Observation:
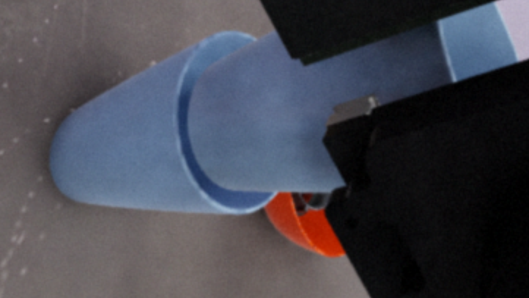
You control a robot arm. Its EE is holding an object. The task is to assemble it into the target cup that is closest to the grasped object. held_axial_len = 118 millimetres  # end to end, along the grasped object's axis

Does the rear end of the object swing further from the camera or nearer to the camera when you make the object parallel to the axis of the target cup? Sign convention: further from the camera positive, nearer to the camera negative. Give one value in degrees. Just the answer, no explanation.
1

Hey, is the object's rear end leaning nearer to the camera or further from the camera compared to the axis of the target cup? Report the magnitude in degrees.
Nearer, 1°

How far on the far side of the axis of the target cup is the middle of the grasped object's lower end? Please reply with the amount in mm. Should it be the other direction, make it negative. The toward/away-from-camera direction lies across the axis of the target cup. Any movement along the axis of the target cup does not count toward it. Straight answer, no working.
-22.0

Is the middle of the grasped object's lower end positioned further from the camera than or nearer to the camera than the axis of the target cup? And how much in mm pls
Nearer, 22.0 mm

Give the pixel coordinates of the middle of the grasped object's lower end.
[236, 120]

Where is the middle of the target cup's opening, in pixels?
[244, 115]

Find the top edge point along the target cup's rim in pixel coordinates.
[231, 34]

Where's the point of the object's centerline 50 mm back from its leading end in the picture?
[325, 98]

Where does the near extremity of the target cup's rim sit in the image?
[179, 130]

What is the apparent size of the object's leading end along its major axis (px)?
132 px

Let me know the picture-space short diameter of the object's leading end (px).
91 px

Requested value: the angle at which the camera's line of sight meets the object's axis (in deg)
45°

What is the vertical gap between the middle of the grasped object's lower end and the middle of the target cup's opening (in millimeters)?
15.3 mm

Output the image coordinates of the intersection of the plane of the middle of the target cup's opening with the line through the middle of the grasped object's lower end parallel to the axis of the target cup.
[212, 126]

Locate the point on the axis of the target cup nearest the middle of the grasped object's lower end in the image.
[267, 109]

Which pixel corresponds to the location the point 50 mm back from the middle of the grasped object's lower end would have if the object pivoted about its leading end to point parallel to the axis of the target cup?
[327, 99]
